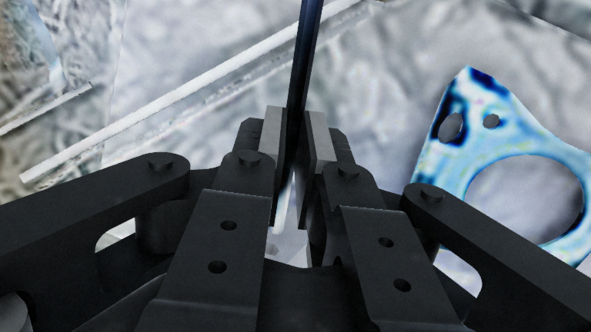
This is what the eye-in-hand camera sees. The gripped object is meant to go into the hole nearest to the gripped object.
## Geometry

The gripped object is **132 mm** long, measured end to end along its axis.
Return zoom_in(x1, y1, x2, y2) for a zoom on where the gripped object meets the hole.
zoom_in(230, 170, 330, 270)
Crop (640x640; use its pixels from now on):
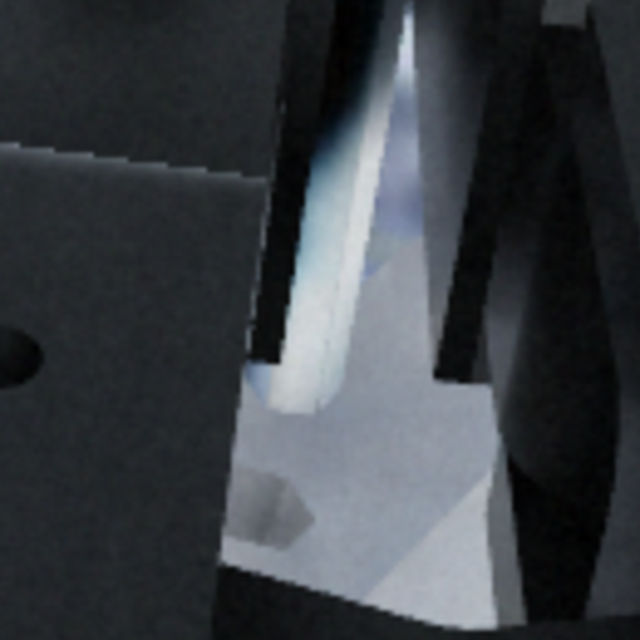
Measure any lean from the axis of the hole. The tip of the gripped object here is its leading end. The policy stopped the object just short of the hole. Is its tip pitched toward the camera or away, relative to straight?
Its tip is pitched away from the camera.
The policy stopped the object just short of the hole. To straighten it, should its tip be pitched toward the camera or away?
Its tip should be pitched toward the camera.
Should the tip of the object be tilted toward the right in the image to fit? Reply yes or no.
no
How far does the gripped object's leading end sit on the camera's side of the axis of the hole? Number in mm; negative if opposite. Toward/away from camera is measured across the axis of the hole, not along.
-5
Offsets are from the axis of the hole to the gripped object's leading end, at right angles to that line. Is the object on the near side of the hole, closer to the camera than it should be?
No
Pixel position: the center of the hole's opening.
[257, 506]
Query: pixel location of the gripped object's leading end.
[292, 383]
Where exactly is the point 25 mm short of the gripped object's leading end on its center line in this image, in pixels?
[345, 55]
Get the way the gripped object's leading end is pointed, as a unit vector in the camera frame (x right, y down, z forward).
[-0.15, 0.83, 0.55]
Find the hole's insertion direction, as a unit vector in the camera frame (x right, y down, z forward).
[-0.31, 0.82, 0.48]
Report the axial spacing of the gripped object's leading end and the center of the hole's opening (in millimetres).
6 mm
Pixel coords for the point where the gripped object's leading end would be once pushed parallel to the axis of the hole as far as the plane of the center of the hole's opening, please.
[267, 450]
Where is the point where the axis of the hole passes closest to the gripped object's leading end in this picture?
[283, 438]
